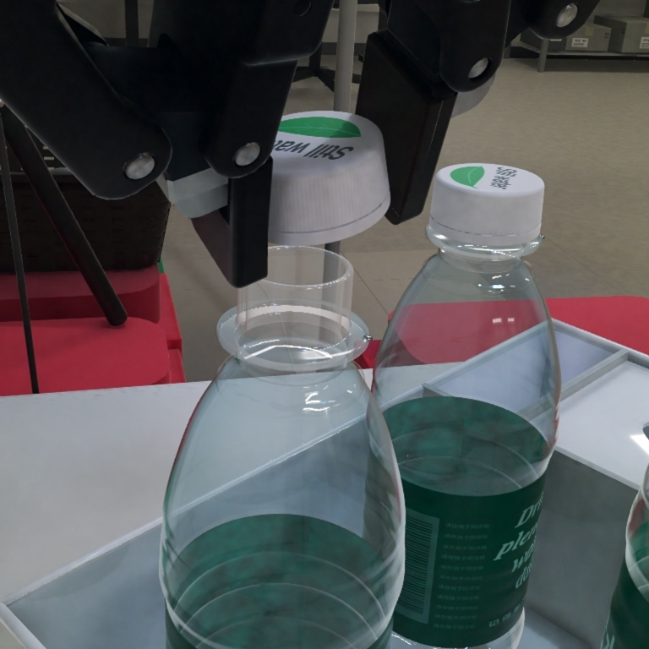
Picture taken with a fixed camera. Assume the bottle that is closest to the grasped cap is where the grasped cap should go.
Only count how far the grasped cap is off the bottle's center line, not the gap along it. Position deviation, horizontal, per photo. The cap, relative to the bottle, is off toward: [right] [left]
Right
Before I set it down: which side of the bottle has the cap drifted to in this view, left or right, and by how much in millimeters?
Right, 3 millimeters
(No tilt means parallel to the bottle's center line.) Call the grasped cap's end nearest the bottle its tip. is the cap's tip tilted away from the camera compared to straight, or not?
yes
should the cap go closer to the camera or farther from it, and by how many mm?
closer to the camera, 1 mm
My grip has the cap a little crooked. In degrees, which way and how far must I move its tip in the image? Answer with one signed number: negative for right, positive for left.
10°
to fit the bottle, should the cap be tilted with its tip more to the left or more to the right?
left
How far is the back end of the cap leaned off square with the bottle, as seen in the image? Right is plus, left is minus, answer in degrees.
-10°
